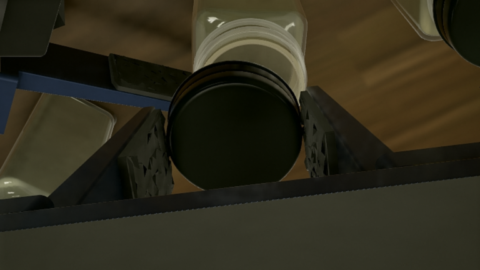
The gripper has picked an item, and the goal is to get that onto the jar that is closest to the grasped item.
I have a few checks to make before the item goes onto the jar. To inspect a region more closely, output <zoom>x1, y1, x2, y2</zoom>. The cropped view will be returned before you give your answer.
<zoom>160, 0, 380, 220</zoom>
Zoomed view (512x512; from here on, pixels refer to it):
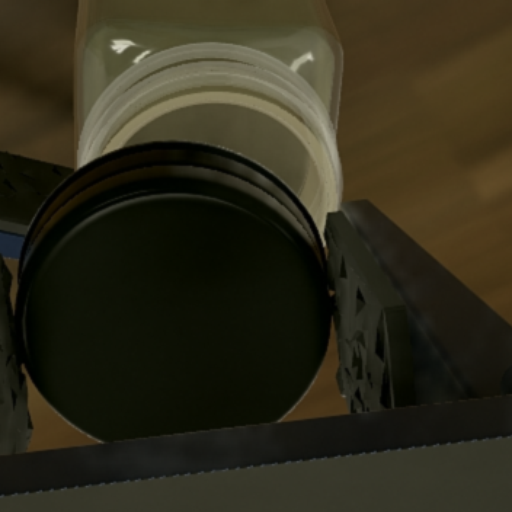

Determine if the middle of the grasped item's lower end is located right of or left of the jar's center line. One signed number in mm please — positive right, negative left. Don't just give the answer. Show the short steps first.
Leading end at [173, 284], jar at [212, 208]
Gap along the axis ≈ 12.3 mm
Pushed straight on, it lands at [170, 239]
Its miss has a component of 44.5 px left
Scale that way ≈ 7.08 px/mm
Offset = 44.5 / 7.08 = 6.3 mm
Answer: -6.3

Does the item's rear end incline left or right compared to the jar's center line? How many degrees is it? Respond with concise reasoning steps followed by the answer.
Leading end at [173, 284]
10 mm back along its center line: [173, 320]
If it were straight, that would be at [175, 326]
The difference has a component of 1.7 px left
At about 7.86 px/mm, that's 1.7 / 7.86 = 0.2 mm
Its rear end leans asin(0.2 / 10) = 1° that way, so its leading end points right
Answer: 1° left

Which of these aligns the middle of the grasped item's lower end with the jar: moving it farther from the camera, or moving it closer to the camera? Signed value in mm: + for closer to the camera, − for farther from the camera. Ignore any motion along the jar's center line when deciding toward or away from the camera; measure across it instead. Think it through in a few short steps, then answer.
Leading end at [173, 284], jar at [212, 208]
Gap along the axis ≈ 12.3 mm
Pushed straight on, it lands at [170, 239]
Its miss has a component of 27.2 px farther from the camera
Scale that way ≈ 6.19 px/mm
Offset = 27.2 / 6.19 = 4.4 mm
Answer: 4.4

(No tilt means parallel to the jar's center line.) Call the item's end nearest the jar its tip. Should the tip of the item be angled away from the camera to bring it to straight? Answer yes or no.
no

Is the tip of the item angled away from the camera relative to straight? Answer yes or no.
yes
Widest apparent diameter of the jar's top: 255 px
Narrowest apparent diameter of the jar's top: 223 px
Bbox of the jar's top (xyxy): [85, 89, 338, 314]
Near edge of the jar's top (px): [203, 88]
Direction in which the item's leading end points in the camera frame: [-0.01, -0.47, 0.88]
